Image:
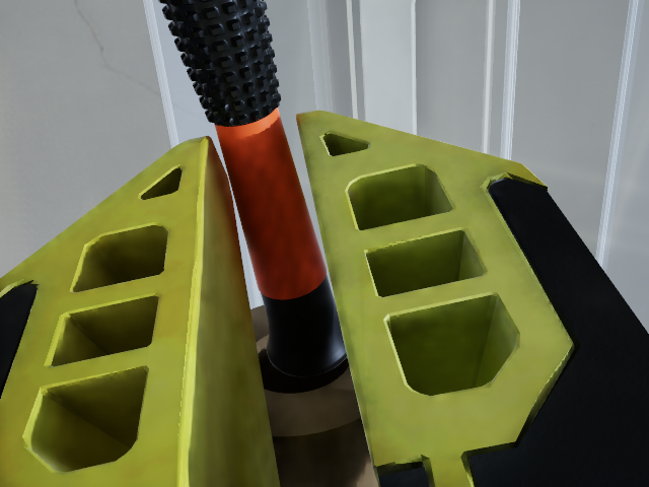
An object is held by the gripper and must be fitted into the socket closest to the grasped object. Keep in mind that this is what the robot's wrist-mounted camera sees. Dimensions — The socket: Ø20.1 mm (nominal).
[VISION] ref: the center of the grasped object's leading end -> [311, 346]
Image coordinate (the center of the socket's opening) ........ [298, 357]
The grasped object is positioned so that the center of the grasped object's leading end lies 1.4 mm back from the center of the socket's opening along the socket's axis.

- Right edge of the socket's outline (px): [351, 349]
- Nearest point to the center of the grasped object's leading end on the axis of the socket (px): [297, 351]
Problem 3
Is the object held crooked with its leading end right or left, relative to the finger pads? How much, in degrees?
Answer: 0 degrees
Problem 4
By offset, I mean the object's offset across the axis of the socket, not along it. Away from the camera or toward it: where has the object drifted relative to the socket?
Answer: Away from it
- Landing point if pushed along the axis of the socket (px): [312, 352]
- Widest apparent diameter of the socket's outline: 109 px
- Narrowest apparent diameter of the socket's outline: 66 px
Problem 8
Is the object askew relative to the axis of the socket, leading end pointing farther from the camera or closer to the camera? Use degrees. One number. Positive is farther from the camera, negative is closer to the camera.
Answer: +6
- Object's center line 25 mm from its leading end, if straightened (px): [296, 227]
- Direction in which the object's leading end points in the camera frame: [0.19, 0.80, 0.57]
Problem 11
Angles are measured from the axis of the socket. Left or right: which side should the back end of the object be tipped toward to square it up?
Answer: Right
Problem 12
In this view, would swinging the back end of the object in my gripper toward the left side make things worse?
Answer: Yes
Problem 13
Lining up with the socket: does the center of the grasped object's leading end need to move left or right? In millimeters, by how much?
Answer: 2.8 mm left
